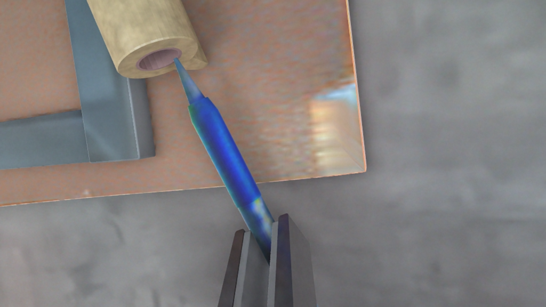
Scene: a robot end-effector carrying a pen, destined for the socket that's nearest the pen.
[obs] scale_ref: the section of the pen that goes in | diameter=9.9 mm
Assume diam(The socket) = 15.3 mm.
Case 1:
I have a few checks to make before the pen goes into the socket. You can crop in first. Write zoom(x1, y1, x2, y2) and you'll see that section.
zoom(100, 30, 240, 170)
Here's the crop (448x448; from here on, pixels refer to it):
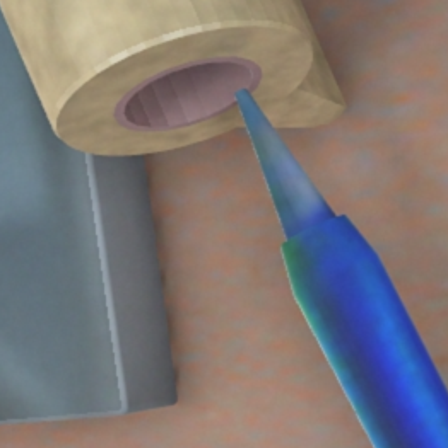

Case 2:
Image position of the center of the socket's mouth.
(190, 95)

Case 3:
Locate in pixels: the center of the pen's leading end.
(240, 91)

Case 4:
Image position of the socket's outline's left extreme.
(125, 118)

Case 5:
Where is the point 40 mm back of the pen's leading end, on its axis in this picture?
(394, 386)

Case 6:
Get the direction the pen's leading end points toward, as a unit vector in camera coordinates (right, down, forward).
[-0.44, -0.89, -0.12]

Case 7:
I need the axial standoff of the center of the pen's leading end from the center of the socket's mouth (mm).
1 mm

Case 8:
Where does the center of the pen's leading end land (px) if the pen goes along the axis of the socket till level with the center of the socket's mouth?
(237, 84)

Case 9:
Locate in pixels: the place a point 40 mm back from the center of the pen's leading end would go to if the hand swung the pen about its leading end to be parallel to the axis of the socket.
(372, 396)

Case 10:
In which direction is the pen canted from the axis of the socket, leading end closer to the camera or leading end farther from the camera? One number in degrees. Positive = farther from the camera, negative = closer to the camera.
-7

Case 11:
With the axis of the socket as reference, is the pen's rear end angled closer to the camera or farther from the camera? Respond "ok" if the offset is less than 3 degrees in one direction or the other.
farther

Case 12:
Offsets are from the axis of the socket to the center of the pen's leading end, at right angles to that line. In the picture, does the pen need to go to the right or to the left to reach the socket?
It needs to go to the left.

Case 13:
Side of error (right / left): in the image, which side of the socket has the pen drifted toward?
Right

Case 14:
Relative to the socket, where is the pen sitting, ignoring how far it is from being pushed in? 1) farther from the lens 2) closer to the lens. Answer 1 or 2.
1
